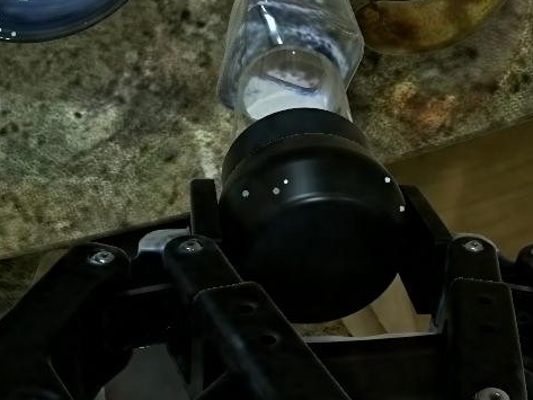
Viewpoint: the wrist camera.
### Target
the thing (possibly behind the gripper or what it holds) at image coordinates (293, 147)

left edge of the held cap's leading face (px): (221,183)
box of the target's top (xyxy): [234, 95, 353, 195]
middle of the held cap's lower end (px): (298,175)

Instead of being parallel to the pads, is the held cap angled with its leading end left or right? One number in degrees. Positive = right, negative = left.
0
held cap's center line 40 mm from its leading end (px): (317,263)

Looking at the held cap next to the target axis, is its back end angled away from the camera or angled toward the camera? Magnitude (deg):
toward, 1 deg
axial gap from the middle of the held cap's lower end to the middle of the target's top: 27.1 mm
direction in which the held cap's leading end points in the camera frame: [0.01, -0.45, 0.89]

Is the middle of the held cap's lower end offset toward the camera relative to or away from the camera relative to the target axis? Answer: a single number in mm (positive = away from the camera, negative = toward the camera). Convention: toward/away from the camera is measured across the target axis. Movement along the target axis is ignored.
-7.0
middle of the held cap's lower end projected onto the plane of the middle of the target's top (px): (296,130)
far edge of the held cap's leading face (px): (301,235)

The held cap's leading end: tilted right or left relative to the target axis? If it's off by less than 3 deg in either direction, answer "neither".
left
